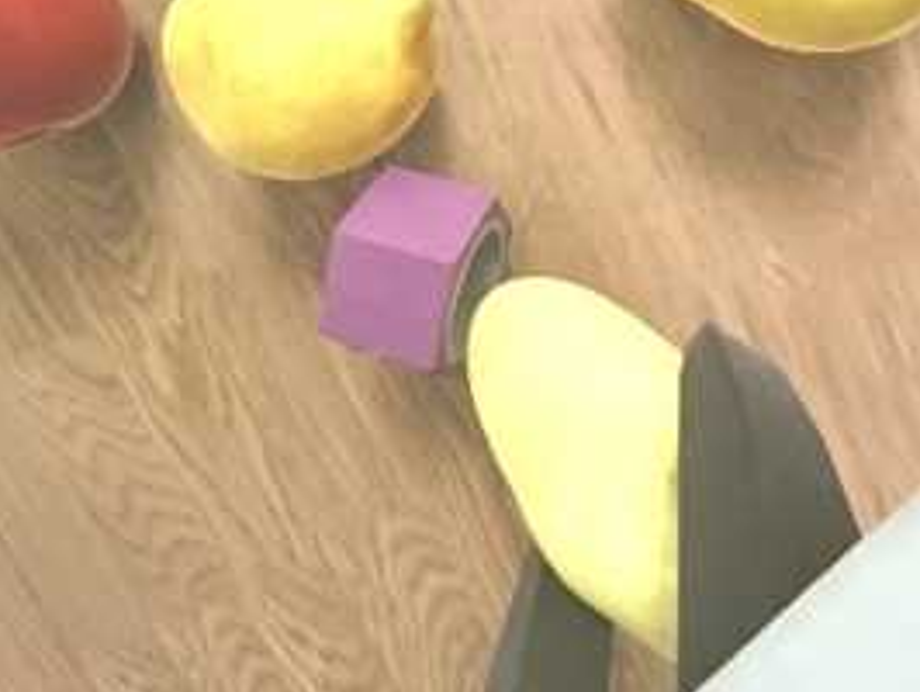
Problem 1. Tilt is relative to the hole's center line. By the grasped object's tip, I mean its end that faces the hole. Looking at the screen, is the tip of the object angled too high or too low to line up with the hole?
Too high

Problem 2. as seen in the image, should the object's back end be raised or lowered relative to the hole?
it should be raised.

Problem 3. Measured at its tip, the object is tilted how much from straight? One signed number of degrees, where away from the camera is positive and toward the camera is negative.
+13°

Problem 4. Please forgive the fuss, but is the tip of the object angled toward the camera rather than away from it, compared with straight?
No
